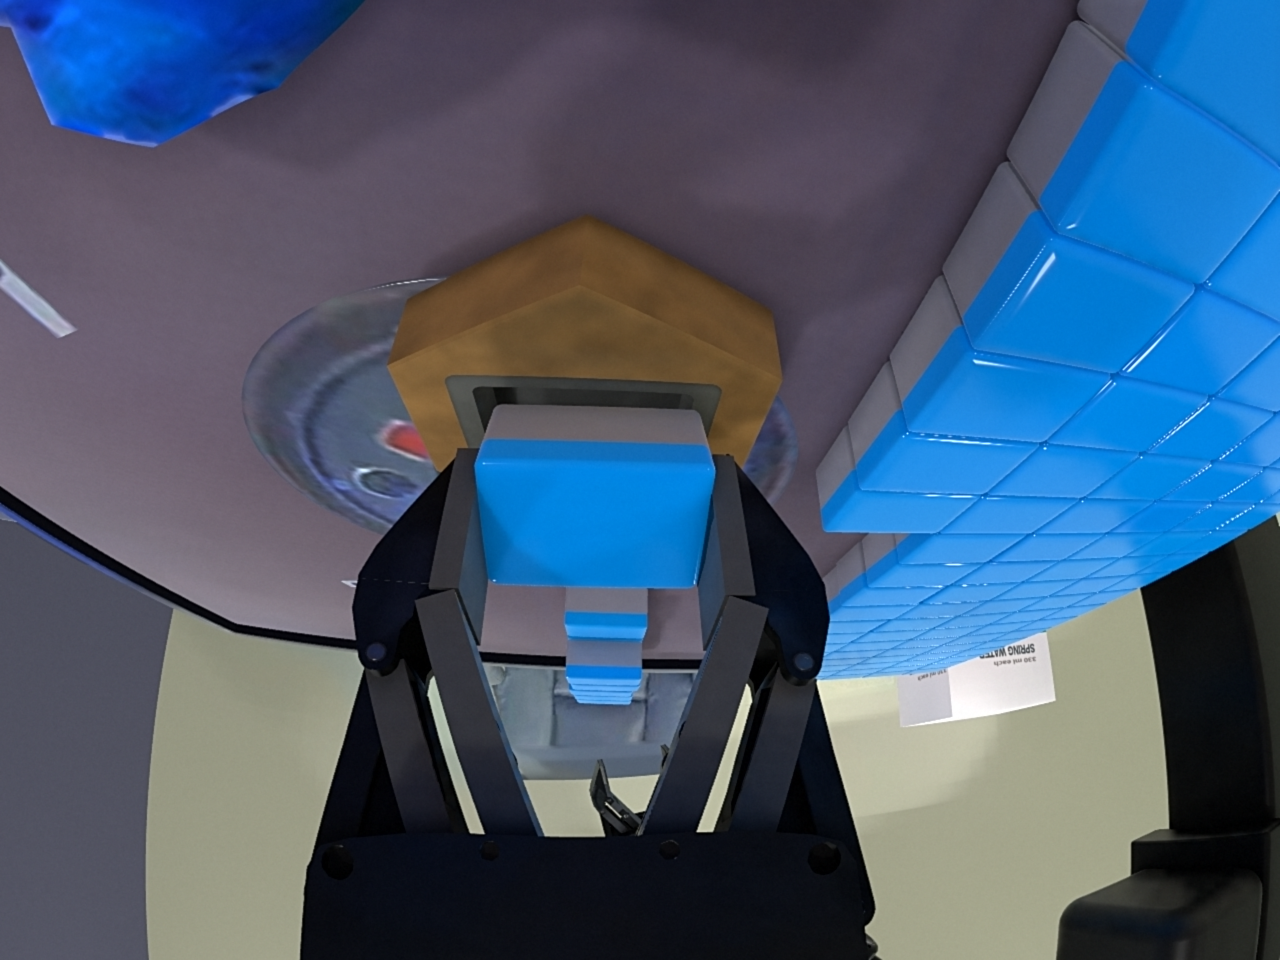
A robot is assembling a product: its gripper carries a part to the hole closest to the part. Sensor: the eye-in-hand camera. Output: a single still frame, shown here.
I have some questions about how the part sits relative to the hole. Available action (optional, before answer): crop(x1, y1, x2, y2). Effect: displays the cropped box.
crop(360, 250, 880, 770)
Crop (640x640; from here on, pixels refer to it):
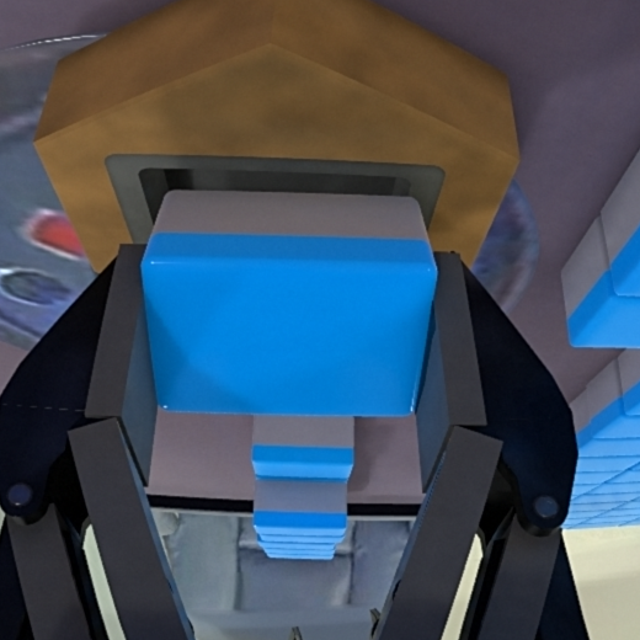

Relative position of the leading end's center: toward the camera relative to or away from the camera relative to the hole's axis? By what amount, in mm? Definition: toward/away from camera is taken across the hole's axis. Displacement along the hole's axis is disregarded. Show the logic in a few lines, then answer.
Leading end at [289, 267], hole at [274, 224]
Gap along the axis ≈ 11.8 mm
Pushed straight in, it lands at [292, 219]
Its miss has a component of 5.7 px toward the camera
Scale that way ≈ 2.35 px/mm
Offset = 5.7 / 2.35 = 2.4 mm
=> 2.4 mm toward

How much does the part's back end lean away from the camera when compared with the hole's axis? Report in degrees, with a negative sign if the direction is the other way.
-30

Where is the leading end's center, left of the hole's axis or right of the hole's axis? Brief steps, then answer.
Leading end at [289, 267], hole at [274, 224]
Gap along the axis ≈ 11.8 mm
Pushed straight in, it lands at [292, 219]
Its miss has a component of 17.0 px right
Scale that way ≈ 4.55 px/mm
Offset = 17.0 / 4.55 = 3.7 mm
=> right

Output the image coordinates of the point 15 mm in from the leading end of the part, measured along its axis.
[288, 309]

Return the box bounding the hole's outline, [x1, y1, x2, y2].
[136, 167, 412, 271]

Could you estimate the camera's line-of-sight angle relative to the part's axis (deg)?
33

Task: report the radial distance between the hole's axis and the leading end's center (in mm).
4.5
